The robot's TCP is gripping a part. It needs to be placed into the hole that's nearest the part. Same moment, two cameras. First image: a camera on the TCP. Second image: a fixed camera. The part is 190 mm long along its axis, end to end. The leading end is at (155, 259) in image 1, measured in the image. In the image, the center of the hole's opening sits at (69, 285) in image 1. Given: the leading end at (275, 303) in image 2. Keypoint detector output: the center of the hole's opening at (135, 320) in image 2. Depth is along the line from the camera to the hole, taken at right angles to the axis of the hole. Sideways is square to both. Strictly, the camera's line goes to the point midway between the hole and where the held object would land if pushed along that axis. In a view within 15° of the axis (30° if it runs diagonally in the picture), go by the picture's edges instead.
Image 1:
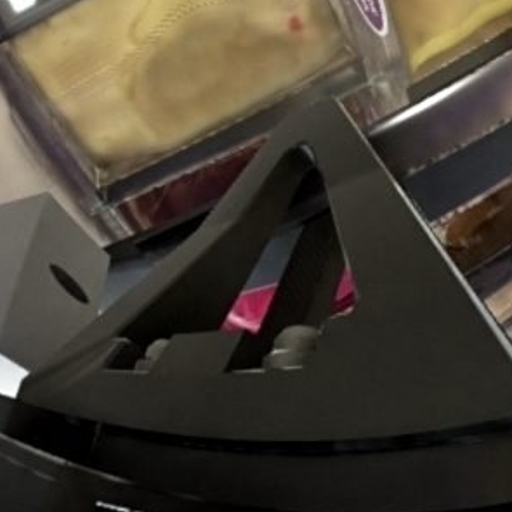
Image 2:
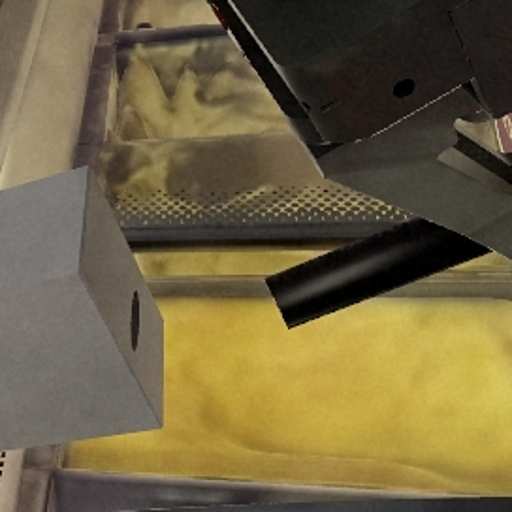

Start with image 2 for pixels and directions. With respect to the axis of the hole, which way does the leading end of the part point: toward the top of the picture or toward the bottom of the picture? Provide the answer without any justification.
down
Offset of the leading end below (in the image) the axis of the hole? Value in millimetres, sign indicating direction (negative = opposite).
2.3
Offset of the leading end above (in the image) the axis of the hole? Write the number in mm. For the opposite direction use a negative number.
-2.3
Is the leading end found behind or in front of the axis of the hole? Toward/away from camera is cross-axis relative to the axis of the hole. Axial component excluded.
behind
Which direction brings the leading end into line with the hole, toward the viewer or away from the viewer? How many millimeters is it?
toward, 2.6 mm
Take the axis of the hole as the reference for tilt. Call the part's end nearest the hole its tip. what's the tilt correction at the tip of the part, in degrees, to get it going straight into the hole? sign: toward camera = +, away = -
-8°
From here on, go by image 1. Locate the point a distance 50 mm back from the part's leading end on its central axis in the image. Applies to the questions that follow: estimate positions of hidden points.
(321, 188)
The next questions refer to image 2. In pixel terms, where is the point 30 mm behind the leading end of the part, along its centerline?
(425, 244)
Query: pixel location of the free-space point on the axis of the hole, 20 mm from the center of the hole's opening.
(227, 301)
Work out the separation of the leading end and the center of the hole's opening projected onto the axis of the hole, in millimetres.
29.1 mm
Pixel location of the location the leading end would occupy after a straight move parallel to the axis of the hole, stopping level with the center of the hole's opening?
(140, 329)
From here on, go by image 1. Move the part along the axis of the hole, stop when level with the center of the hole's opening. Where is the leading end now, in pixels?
(72, 275)
